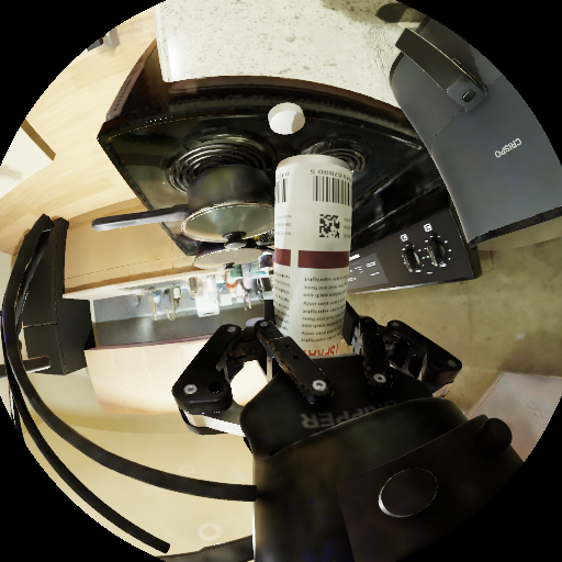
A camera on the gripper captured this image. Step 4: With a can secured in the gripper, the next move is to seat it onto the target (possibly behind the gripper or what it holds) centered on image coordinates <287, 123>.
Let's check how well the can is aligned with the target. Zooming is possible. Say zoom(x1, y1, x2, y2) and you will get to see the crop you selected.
zoom(180, 90, 420, 330)
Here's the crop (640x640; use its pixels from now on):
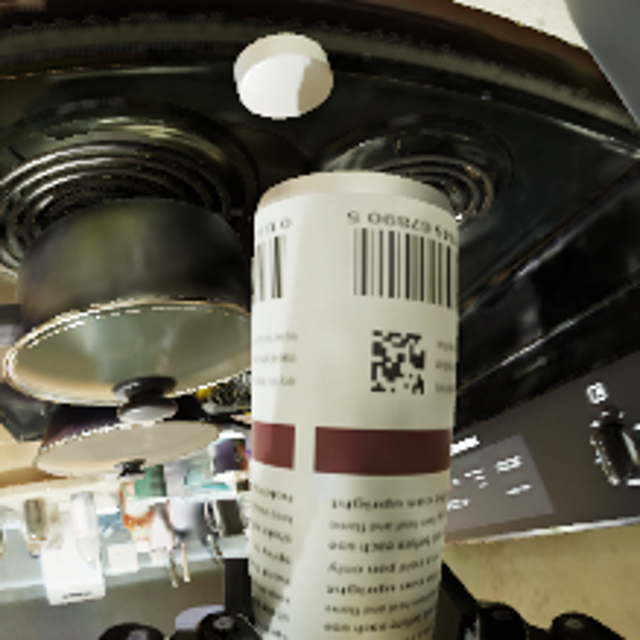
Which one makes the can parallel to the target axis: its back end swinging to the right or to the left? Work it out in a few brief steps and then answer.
Leading end at (355, 203)
50 mm back along its center line: (353, 387)
If it were straight, that would be at (401, 376)
The difference has a component of 49.8 px to the left
At about 3.99 px/mm, that's 49.8 / 3.99 = 12.5 mm
Its back end leans asin(12.5 / 50) = 14° that way, so its leading end points to the right
Answer: Right
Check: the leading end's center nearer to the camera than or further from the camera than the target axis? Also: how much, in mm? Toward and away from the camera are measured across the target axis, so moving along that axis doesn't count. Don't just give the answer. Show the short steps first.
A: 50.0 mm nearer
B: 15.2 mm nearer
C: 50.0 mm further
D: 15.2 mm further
Leading end at (355, 203), target at (286, 88)
Gap along the axis ≈ 34.8 mm
Pushed straight on, it lands at (327, 114)
Its miss has a component of 35.5 px further from the camera
Scale that way ≈ 2.33 px/mm
Offset = 35.5 / 2.33 = 15.2 mm
Answer: D
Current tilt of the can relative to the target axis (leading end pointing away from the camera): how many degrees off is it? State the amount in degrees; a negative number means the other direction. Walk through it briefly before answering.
If it were straight, the can would be seen about 56° from end-on
It's seen about 72° from end-on
Its back end leans 72 - 56 = 16° further from the camera, so its leading end points nearer to the camera
Answer: -16
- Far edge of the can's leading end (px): (365, 228)
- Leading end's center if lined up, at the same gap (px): (313, 179)
